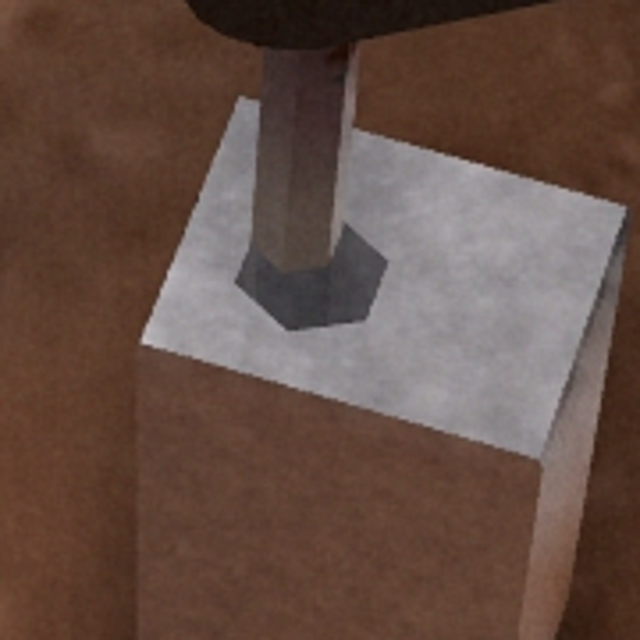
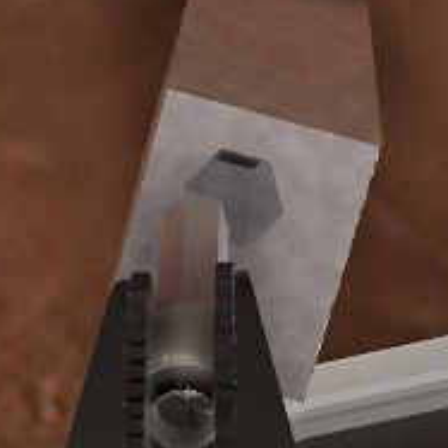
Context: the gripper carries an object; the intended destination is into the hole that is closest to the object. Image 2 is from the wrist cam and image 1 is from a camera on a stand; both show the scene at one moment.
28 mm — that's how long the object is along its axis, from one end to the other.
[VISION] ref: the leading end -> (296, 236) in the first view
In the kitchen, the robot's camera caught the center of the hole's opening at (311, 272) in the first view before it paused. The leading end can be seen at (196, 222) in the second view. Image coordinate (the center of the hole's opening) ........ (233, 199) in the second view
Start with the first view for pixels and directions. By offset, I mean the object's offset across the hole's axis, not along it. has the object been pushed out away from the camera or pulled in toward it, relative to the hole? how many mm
pulled in toward the camera, 2.3 mm
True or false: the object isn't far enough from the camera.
True
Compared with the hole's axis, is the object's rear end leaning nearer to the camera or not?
No
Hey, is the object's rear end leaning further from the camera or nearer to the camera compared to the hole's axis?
Further
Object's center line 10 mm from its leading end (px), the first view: (306, 112)
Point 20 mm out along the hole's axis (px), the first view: (325, 37)
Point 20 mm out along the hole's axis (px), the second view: (221, 314)
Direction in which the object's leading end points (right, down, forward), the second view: [0.04, -0.24, 0.97]
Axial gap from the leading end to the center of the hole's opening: 6.7 mm
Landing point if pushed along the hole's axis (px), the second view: (201, 187)
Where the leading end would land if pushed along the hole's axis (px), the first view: (292, 310)
